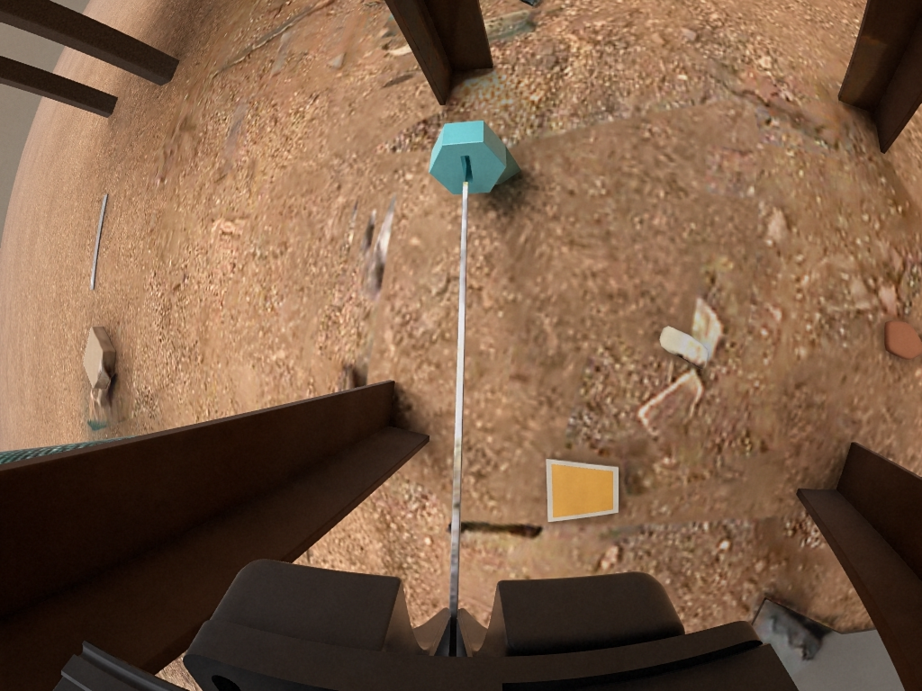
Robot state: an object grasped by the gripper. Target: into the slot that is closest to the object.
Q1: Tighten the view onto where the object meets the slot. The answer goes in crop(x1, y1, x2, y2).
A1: crop(350, 70, 550, 270)
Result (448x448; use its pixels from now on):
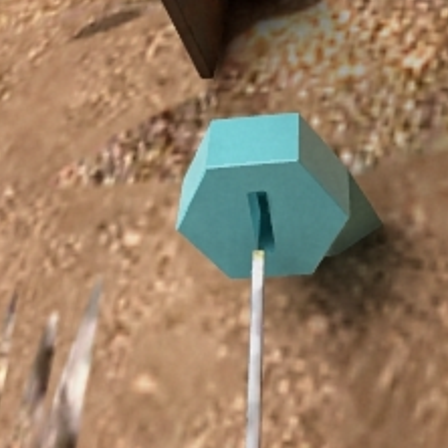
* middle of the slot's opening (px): [262, 223]
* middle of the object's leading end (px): [258, 278]
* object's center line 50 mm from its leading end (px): [254, 428]
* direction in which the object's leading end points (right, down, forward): [0.03, -0.88, 0.47]
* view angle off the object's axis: 41°
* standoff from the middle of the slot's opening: 8.5 mm
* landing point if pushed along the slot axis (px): [259, 256]
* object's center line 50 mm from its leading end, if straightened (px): [250, 432]
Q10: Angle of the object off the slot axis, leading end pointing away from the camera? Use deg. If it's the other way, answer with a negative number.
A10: 2
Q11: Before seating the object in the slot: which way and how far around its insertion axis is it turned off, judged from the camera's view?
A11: clockwise 7°
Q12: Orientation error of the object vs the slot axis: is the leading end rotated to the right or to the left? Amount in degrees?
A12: left, 1°
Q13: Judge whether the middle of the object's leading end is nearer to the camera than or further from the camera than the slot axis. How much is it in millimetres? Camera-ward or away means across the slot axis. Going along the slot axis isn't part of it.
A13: further, 11.4 mm
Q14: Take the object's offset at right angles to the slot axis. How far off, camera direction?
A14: 11.4 mm too far from the camera.
